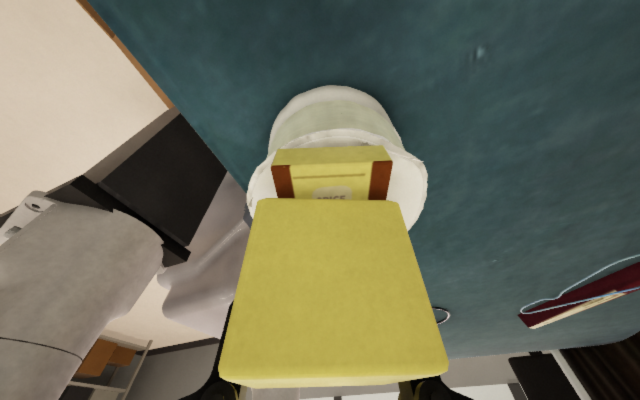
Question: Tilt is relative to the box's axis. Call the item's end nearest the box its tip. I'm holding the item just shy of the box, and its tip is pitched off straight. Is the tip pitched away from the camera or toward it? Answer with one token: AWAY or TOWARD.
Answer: TOWARD

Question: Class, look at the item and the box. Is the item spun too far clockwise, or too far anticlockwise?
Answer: clockwise

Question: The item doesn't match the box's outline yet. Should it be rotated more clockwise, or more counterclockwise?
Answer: It should be rotated more counterclockwise.

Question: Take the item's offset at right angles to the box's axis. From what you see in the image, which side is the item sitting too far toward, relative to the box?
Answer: The left

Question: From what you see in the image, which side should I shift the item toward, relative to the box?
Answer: The right

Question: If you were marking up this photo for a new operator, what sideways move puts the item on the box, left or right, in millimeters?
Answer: Right, 6.7 mm

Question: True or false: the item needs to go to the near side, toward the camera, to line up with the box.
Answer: False

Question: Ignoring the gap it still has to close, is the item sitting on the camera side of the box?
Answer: Yes

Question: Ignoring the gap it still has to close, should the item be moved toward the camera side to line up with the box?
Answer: No
